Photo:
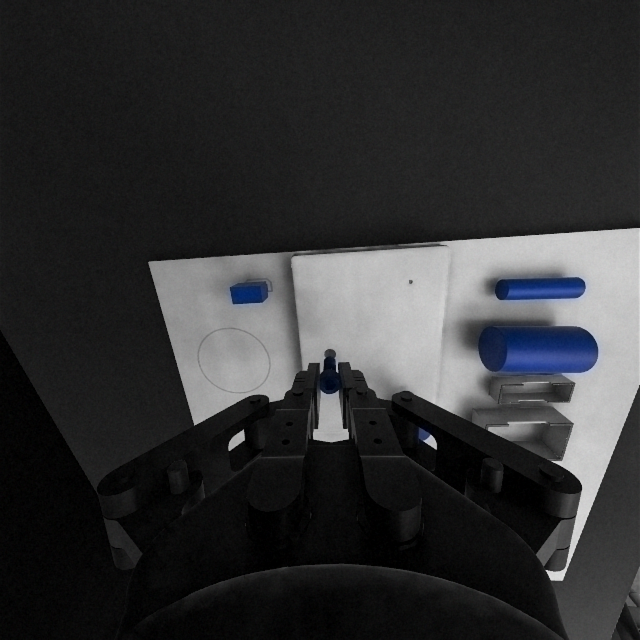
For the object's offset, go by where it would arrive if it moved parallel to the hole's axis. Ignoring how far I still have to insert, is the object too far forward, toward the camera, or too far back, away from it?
It's too far forward.
